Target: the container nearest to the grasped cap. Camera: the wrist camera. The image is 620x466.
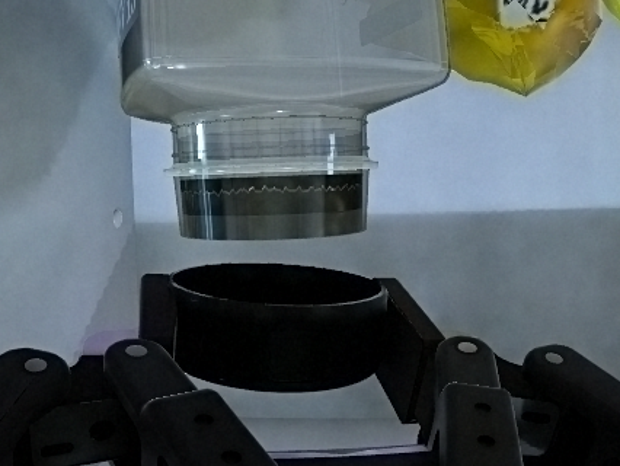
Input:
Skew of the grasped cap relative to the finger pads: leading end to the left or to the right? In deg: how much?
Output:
0°

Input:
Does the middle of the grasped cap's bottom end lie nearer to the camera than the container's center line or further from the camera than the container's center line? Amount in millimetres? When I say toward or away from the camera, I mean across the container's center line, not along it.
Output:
Hard to tell from this view: probably between 18 mm nearer and 2 mm further. A closer look or another angle would help.

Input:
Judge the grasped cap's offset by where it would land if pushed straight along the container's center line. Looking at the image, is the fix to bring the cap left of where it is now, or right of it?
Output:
The fix is to bring it left.

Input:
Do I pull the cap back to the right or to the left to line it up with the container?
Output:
left

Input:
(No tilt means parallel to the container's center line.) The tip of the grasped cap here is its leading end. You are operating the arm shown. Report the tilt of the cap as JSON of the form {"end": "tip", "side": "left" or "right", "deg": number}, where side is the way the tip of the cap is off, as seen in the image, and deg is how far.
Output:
{"end": "tip", "side": "right", "deg": 5}

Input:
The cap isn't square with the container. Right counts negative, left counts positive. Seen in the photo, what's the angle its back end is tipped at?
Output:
5°

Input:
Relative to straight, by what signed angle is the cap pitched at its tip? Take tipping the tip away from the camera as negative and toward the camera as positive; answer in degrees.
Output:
+2°

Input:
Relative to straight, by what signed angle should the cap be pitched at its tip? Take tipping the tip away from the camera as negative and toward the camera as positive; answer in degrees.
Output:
-2°
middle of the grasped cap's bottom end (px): (277, 281)
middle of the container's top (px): (273, 231)
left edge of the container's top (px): (180, 234)
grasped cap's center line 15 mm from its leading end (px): (273, 339)
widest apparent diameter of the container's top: 187 px
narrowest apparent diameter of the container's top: 16 px
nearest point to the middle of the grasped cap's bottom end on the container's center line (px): (274, 274)
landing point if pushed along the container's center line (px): (275, 235)
